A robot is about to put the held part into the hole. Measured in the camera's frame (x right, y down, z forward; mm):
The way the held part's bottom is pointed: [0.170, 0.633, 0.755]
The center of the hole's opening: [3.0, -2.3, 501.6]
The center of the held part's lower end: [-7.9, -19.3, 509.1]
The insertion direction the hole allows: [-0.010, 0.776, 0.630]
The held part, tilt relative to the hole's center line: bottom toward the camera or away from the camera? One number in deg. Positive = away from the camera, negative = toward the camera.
11
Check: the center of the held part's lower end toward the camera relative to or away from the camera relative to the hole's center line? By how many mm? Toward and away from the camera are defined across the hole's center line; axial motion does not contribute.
away, 16.5 mm
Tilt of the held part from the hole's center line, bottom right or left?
right
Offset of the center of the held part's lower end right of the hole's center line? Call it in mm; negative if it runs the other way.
-11.0
